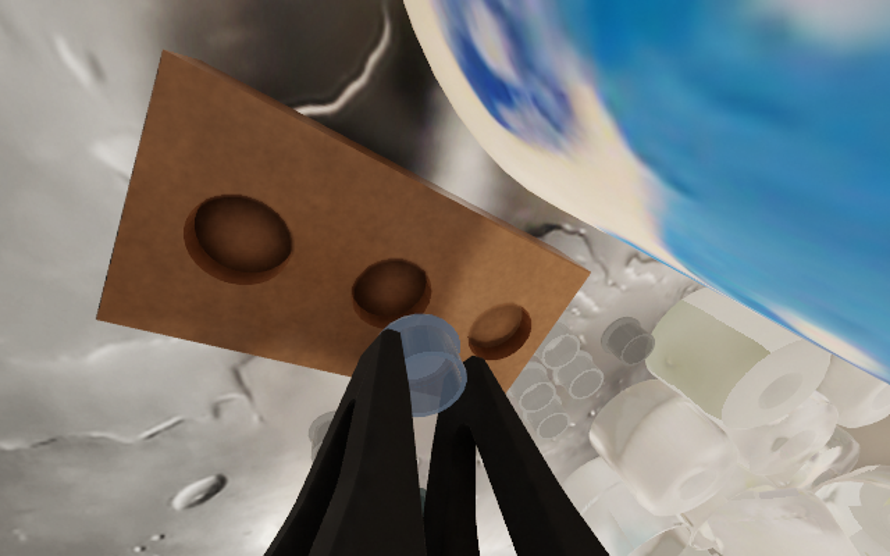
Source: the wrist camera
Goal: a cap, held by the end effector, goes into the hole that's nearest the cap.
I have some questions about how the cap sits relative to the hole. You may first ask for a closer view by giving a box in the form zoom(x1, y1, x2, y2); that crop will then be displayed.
zoom(310, 250, 500, 440)
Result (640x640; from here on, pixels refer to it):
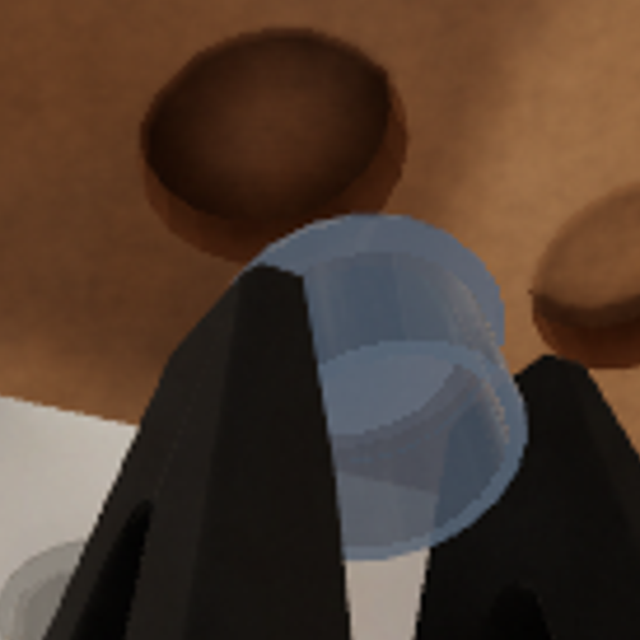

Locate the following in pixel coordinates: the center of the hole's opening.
[277, 151]

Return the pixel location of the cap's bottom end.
[356, 336]

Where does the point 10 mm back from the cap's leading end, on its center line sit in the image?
[381, 425]

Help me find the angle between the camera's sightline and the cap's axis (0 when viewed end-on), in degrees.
39.0

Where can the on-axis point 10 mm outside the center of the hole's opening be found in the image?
[293, 208]

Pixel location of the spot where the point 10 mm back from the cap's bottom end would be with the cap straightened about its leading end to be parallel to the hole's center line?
[383, 425]

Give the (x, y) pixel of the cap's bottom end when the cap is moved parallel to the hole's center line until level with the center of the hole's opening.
[305, 174]

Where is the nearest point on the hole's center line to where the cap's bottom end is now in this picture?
[322, 311]

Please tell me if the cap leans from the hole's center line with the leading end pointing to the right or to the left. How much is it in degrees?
1.0° right

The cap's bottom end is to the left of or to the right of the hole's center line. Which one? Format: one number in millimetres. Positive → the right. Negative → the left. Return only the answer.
1.9

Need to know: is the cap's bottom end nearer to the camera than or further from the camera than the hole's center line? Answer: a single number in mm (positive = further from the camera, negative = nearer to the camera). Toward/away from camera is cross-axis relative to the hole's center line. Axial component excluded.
3.2

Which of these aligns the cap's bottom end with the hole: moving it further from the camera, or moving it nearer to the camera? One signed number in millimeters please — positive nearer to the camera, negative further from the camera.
3.2

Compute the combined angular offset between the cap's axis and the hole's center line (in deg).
1.1
